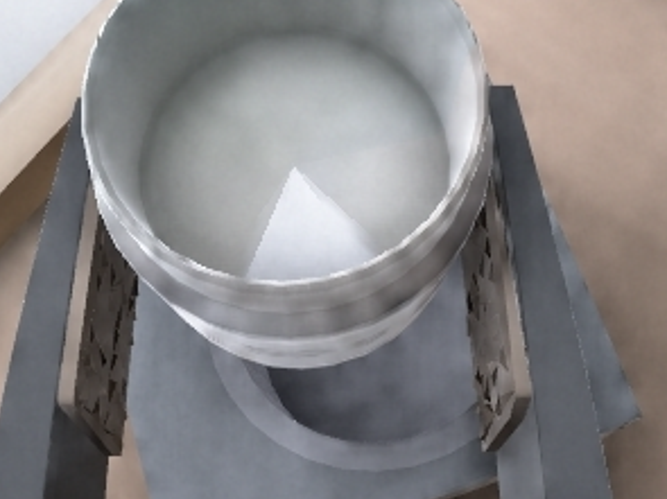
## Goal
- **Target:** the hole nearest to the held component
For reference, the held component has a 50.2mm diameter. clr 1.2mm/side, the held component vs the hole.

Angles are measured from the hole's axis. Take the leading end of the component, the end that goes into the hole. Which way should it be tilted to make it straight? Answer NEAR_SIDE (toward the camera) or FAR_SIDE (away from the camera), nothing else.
NEAR_SIDE
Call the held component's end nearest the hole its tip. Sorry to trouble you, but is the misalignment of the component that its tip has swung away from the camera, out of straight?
Yes
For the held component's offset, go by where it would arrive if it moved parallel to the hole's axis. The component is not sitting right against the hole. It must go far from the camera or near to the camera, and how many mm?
Near to the camera, by 11.8 mm.
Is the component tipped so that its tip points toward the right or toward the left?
Its tip points toward the left.
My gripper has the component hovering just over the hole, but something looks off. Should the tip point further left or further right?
Further right.
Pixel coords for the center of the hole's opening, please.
[374, 297]
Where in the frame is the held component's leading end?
[301, 217]
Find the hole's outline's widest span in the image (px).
292 px
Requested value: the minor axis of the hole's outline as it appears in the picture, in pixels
276 px
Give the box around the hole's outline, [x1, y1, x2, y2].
[231, 164, 520, 442]
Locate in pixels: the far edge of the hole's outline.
[326, 173]
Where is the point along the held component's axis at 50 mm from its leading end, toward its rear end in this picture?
[282, 86]
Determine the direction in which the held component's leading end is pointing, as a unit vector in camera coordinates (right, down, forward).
[0.05, 0.40, 0.92]
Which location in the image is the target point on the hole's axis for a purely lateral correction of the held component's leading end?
[365, 266]
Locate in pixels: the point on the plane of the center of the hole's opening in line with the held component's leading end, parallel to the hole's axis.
[316, 253]
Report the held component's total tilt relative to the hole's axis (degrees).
8 deg
